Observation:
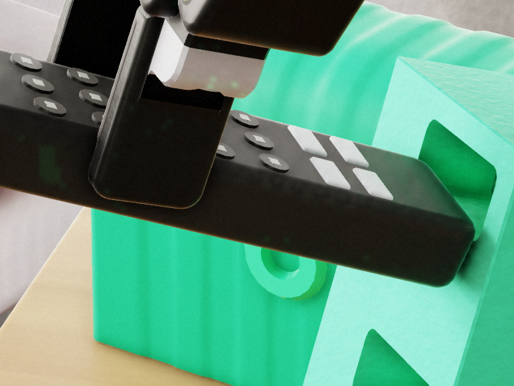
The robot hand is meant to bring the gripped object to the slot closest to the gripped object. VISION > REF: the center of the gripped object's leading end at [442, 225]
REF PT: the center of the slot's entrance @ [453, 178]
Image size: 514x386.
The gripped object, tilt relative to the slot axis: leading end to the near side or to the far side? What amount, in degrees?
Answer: Far side, 1°

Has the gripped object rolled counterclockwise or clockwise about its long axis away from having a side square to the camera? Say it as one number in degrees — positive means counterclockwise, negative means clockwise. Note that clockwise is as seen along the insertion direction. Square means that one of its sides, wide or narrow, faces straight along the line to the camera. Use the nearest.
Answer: -23

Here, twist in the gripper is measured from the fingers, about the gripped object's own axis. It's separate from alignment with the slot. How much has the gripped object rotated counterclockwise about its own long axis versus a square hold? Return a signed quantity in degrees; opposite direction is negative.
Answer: -1

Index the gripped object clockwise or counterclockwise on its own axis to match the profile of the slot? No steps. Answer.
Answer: Counterclockwise
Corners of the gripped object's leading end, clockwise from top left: [430, 161], [484, 230], [454, 291], [402, 221]
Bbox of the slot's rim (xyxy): [409, 115, 499, 245]
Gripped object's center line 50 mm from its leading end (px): [233, 174]
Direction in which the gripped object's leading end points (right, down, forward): [0.84, 0.23, 0.50]
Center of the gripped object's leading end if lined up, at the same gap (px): [448, 178]
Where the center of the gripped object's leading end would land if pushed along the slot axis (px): [447, 226]
